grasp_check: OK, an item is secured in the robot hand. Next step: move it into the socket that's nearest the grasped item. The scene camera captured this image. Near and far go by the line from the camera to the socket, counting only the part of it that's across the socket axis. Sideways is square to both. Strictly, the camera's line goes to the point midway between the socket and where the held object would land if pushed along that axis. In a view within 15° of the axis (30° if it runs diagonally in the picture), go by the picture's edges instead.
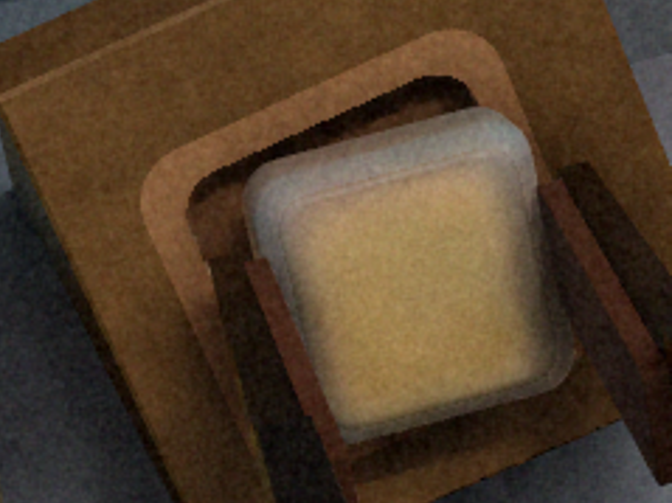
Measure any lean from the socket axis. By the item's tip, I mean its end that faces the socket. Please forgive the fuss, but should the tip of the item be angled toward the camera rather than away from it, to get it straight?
Yes

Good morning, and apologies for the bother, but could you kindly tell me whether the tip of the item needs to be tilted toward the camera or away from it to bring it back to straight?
Toward

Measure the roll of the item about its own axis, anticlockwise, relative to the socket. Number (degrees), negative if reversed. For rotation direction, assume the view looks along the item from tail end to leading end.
-10.5

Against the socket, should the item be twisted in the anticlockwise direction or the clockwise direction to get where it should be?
anticlockwise

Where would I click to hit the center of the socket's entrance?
[373, 258]

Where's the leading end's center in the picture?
[401, 268]

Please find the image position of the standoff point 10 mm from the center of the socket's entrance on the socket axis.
[388, 287]

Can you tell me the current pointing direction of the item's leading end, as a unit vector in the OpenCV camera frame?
[-0.05, -0.21, 0.98]

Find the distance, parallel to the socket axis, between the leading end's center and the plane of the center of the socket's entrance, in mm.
3.8 mm

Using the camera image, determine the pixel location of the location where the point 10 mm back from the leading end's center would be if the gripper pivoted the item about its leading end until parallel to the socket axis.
[416, 297]

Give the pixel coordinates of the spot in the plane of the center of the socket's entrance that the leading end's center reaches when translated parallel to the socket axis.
[395, 257]

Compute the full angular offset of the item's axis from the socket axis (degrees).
9.0 deg
